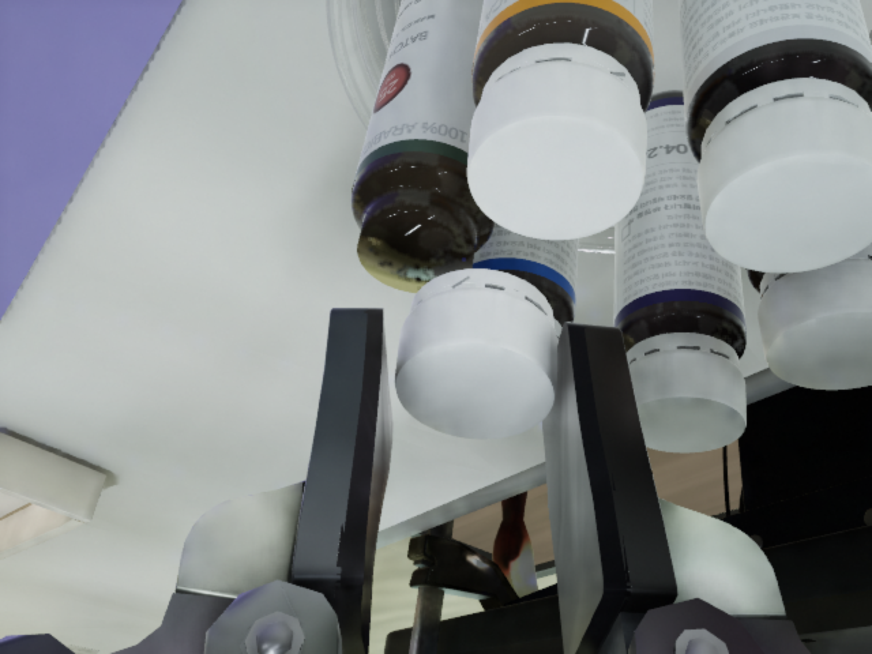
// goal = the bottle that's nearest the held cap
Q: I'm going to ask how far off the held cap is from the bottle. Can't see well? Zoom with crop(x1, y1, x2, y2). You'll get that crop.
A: crop(220, 30, 740, 550)
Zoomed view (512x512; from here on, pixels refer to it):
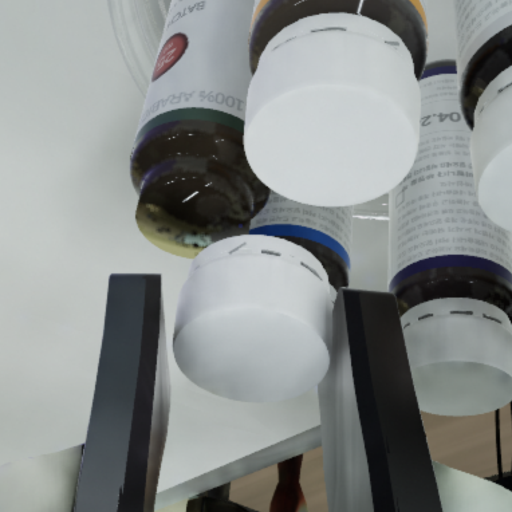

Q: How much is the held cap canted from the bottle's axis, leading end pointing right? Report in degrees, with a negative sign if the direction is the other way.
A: -0.8

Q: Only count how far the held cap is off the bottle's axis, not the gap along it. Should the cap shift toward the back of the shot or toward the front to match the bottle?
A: Toward the back

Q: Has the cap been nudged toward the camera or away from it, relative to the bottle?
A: Toward it

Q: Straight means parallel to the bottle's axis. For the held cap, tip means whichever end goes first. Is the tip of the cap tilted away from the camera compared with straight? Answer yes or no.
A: yes
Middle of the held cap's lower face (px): (257, 285)
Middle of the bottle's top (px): (192, 224)
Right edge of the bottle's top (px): (249, 233)
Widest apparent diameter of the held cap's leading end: 142 px
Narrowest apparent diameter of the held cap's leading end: 96 px
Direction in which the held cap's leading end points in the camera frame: [0.11, -0.74, 0.66]
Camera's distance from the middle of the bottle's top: 12.5 cm
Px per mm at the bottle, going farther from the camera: 3.9
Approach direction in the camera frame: [0.13, -0.82, 0.56]
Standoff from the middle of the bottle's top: 1.25 cm
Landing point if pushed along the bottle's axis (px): (265, 218)
